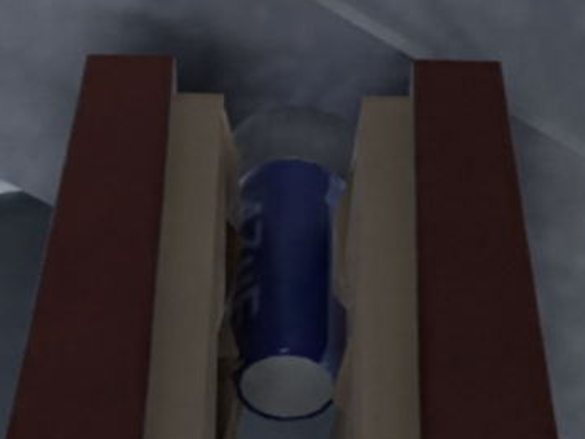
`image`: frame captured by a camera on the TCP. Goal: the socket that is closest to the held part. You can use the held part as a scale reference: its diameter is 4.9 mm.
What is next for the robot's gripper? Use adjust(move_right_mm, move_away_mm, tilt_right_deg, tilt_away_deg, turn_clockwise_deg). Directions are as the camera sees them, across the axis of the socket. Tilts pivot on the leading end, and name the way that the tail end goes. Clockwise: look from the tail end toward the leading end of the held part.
adjust(0.2, -0.1, -7, 5, 0)
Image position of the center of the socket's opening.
(303, 159)
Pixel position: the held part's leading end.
(292, 192)
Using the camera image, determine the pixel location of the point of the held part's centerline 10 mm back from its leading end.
(287, 369)
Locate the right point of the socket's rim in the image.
(379, 174)
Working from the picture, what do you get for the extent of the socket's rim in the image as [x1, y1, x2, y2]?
[228, 106, 379, 210]
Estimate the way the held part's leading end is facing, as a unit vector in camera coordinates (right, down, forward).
[0.04, -0.67, 0.74]
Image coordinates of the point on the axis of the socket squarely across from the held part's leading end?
(297, 191)
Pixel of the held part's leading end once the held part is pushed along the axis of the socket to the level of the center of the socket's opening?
(298, 160)
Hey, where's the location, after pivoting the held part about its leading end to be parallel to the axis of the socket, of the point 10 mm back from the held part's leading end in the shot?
(255, 377)
